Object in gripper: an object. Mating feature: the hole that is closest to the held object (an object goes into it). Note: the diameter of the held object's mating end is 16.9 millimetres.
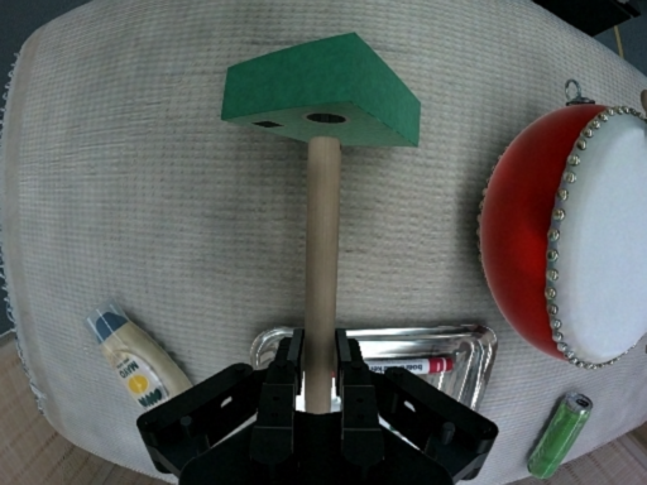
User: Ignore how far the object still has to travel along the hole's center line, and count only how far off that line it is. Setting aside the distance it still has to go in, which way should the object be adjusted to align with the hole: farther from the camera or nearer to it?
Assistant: Farther
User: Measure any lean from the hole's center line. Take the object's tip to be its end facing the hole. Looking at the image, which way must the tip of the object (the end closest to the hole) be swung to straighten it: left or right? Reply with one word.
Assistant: right
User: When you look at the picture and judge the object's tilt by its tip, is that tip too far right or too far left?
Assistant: The tip is too far left.
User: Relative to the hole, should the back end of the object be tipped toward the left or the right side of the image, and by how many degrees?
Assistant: Toward the left side, 3 degrees
